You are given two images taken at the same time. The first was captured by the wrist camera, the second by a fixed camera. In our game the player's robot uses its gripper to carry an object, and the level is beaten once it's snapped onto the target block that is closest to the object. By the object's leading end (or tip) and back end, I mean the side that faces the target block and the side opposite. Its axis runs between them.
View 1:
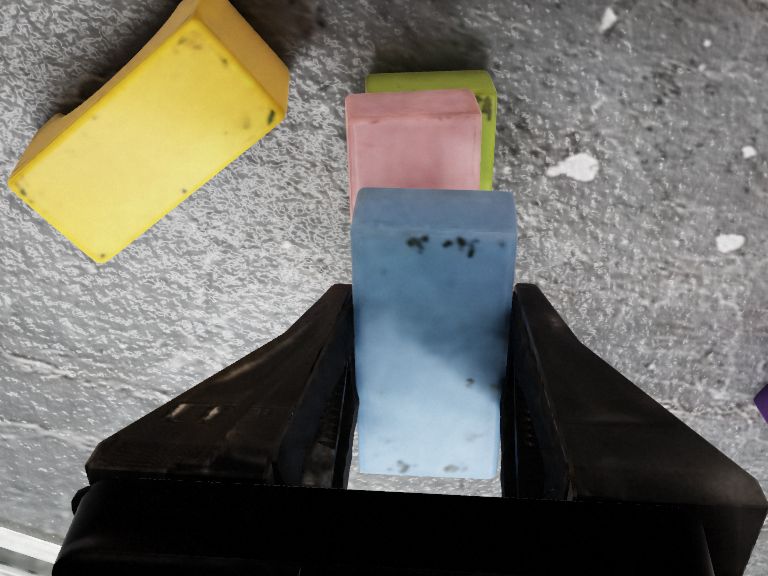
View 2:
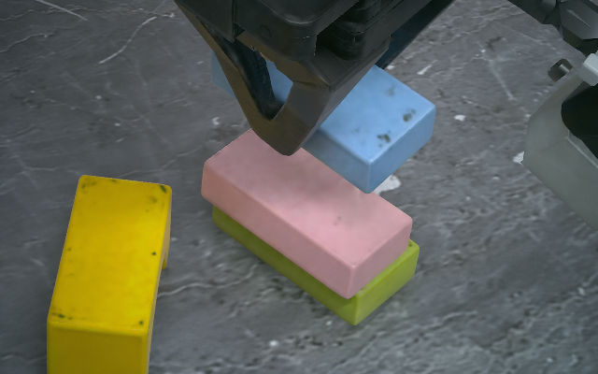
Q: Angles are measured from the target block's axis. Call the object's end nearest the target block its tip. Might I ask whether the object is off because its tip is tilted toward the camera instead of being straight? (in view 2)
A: No

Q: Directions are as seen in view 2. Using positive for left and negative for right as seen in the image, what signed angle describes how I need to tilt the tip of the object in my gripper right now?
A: 3°
